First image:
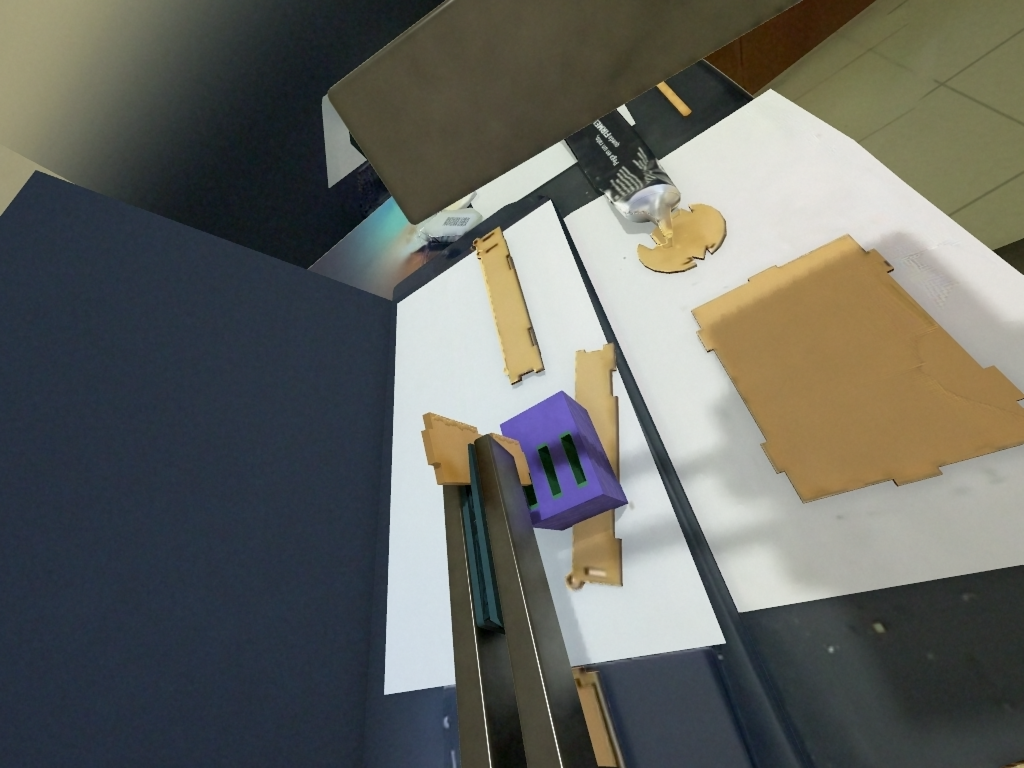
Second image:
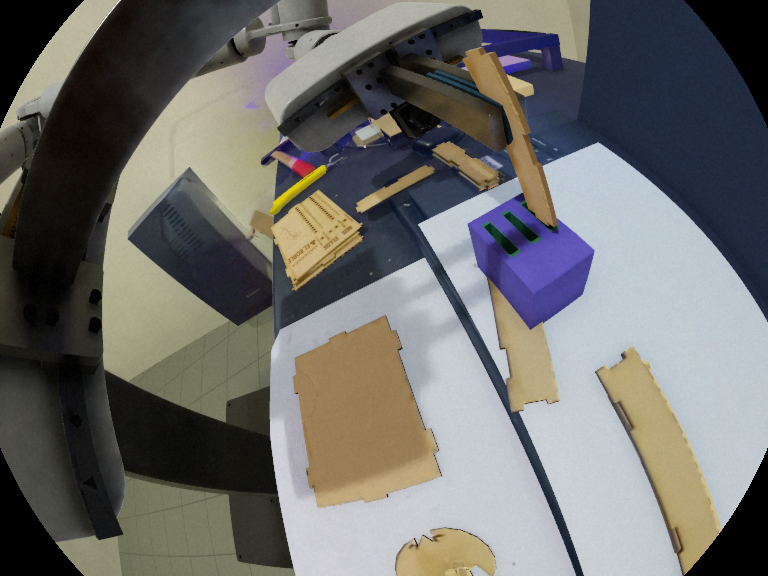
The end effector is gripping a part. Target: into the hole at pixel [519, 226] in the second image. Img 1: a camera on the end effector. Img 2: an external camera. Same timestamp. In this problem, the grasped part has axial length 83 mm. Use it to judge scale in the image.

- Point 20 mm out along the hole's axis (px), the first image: (529, 461)
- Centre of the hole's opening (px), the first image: (549, 469)
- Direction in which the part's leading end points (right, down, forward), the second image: [0.55, 0.60, 0.58]
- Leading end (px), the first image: (524, 463)
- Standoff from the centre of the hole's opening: 3.2 mm

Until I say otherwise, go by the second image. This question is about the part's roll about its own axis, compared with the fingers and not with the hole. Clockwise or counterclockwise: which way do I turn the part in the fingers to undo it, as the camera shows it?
counterclockwise

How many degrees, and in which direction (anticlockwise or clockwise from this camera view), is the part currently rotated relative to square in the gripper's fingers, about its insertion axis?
4.5°, clockwise
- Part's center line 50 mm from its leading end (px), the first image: (479, 455)
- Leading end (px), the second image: (543, 220)
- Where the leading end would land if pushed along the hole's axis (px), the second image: (543, 225)
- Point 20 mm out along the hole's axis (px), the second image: (517, 194)
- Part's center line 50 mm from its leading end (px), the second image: (511, 126)

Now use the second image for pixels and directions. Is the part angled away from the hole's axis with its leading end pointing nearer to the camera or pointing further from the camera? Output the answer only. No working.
Nearer

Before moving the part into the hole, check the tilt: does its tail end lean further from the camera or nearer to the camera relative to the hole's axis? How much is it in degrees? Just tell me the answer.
Further, 3.8°
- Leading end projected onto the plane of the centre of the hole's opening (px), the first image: (527, 464)
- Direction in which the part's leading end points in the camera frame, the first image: [0.35, 0.24, 0.90]

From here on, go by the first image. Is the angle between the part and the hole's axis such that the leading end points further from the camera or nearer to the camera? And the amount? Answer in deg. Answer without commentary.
Further, 12.8°

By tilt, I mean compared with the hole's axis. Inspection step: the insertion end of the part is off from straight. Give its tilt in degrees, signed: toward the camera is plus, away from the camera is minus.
-12.8°
